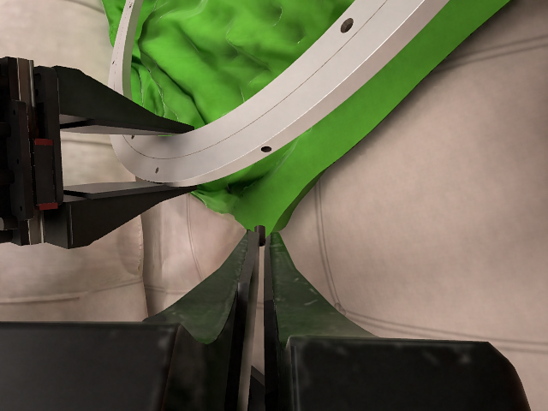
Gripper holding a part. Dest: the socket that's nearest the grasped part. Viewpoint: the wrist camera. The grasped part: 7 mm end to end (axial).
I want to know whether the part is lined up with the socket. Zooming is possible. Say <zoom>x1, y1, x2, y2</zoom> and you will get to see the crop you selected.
<zoom>150, 130, 320, 300</zoom>
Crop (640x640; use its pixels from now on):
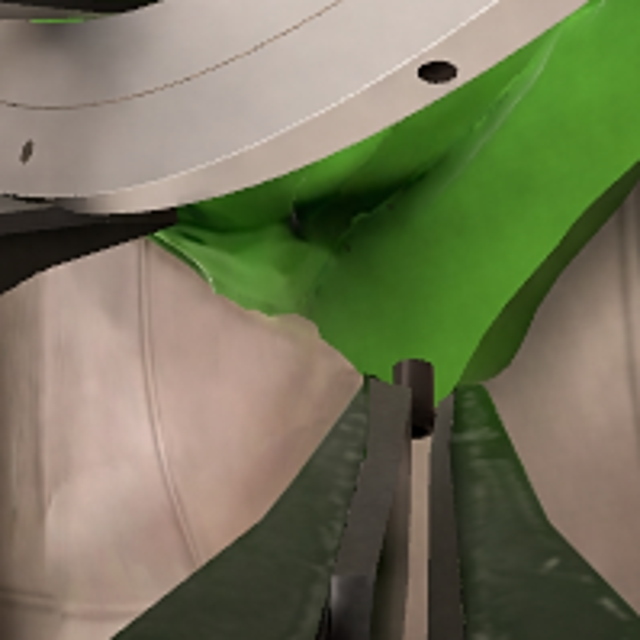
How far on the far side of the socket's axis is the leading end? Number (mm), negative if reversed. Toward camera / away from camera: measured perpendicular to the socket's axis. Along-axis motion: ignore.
4.4
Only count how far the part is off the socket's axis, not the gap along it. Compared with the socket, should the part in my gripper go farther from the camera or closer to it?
It should go closer to the camera.
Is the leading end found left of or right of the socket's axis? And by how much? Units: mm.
left, 3.4 mm
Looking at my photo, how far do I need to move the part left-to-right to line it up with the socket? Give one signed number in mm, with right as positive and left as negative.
+3.4 mm
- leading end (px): [413, 368]
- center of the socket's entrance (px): [437, 72]
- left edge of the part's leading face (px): [392, 368]
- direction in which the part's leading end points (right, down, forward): [-0.03, -0.87, 0.49]
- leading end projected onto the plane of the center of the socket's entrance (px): [407, 95]
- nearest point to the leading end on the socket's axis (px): [446, 350]
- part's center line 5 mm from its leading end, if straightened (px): [414, 414]
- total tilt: 3.6°
